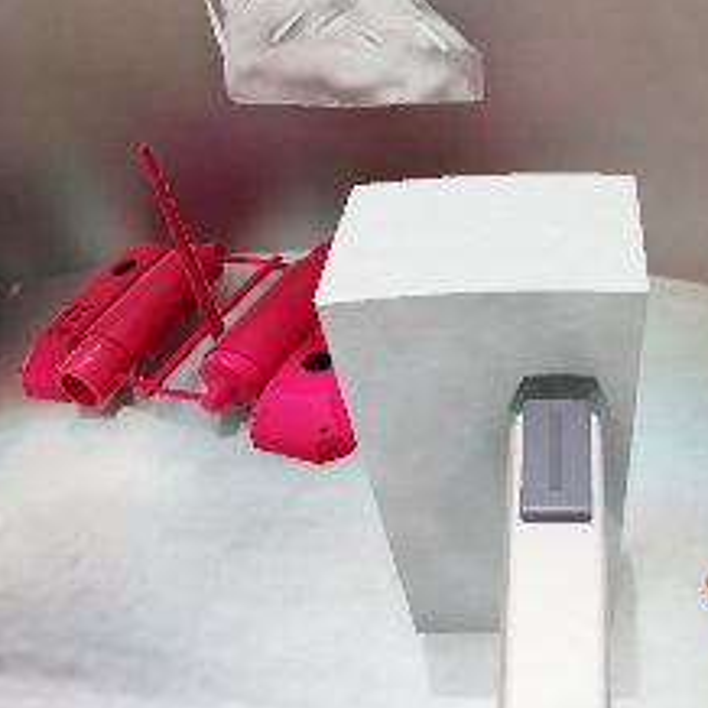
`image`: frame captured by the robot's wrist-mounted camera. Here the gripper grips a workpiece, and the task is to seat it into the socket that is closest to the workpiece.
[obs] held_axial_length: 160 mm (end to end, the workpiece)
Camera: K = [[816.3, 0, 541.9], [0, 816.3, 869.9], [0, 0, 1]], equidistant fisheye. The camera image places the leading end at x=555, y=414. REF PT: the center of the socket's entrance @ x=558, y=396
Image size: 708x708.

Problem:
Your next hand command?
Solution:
It's lined up and straight, so push it straight in.
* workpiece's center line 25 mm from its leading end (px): x=554, y=515
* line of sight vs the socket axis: 43 degrees
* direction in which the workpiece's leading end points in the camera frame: [0.01, -0.97, 0.25]
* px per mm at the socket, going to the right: 5.4
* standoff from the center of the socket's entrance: 5 mm
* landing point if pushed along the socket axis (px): x=555, y=397
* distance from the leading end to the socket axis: 1 mm
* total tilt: 1 degree
